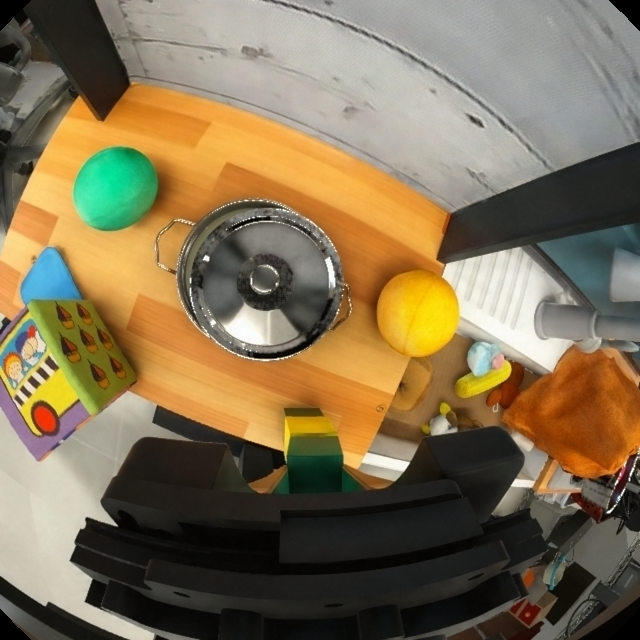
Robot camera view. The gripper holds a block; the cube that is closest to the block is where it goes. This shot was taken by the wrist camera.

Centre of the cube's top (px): [312, 454]
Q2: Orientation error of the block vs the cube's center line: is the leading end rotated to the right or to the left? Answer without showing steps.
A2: Right
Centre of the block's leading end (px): [314, 457]
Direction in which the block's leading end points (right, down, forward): [-0.04, 0.02, 1.00]
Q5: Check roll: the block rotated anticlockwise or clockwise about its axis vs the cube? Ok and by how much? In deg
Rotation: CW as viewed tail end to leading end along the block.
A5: Anticlockwise, 3 degrees
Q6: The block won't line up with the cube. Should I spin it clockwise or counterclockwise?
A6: Spin it 3° clockwise.
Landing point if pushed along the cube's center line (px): [312, 454]
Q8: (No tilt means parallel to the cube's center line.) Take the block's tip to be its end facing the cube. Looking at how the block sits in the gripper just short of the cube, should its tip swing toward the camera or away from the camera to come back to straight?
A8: Its tip should swing 7° toward the camera.
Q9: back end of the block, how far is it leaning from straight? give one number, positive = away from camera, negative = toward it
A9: -7°
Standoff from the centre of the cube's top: 4.3 mm
